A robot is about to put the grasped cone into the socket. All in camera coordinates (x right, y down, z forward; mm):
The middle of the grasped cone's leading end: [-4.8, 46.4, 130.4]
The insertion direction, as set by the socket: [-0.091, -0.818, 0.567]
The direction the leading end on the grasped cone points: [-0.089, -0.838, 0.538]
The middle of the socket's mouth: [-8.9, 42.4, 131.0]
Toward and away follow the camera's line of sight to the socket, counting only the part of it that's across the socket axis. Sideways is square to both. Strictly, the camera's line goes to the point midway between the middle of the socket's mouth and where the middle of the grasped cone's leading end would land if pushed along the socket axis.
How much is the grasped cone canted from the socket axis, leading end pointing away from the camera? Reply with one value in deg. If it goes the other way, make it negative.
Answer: -2

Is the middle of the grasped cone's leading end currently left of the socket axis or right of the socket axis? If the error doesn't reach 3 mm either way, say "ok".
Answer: Right

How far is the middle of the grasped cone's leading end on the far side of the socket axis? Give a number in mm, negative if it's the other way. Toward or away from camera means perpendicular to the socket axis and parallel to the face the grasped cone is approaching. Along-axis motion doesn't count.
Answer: 2
